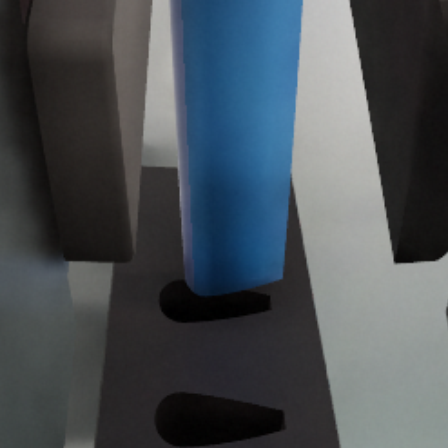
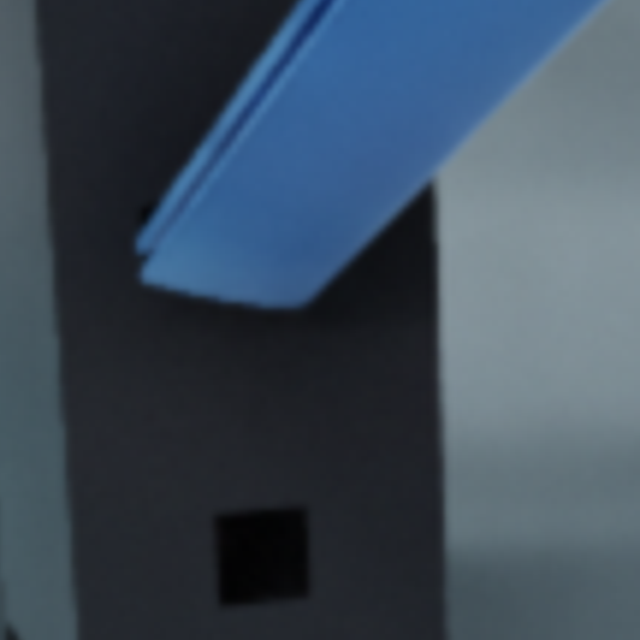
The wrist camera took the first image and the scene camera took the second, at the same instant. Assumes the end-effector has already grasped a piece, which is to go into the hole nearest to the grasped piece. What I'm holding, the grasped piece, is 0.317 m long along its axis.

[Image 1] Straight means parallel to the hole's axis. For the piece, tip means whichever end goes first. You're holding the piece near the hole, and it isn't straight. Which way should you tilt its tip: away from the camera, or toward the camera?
toward

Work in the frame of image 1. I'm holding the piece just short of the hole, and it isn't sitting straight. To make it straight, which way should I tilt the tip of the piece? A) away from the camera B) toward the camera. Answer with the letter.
B

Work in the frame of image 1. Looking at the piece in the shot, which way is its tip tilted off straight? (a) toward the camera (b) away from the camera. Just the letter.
b

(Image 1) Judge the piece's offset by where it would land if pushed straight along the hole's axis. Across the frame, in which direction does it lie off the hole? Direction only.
right

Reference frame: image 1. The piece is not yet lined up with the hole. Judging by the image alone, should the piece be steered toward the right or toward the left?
Toward the left

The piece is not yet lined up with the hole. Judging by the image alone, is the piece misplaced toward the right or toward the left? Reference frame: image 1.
Toward the right

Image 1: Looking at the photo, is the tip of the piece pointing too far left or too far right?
It's pointing too far right.

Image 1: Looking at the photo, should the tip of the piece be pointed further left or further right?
It should be pointed further left.

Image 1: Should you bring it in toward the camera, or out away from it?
In toward the camera

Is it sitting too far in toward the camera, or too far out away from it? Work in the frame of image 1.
Too far out away from it

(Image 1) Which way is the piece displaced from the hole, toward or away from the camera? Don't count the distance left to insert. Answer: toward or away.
away
